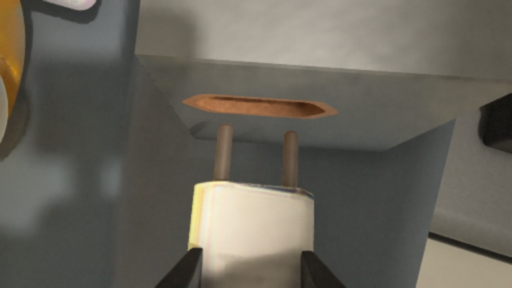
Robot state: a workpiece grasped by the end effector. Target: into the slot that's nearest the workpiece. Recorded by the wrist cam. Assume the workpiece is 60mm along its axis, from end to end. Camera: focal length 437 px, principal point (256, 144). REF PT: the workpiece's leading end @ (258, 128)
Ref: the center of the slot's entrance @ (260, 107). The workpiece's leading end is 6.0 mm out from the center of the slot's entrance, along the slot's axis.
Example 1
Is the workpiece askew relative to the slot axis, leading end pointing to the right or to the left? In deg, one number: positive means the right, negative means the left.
-0.3
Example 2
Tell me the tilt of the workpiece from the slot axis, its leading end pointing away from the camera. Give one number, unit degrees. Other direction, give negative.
10.1
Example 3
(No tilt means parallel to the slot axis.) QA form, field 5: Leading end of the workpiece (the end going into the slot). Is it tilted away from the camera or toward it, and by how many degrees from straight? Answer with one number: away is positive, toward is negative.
10.1°
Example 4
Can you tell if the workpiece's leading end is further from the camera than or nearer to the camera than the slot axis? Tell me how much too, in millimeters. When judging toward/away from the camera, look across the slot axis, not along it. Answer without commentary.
2 mm further
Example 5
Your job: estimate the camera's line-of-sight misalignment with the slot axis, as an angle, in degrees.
76.1
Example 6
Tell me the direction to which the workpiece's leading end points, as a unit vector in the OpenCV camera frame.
[0.06, -0.94, 0.33]
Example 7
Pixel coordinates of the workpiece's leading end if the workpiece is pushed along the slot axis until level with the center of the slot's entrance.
(260, 108)
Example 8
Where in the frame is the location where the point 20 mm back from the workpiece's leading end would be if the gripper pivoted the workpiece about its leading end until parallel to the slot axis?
(254, 195)
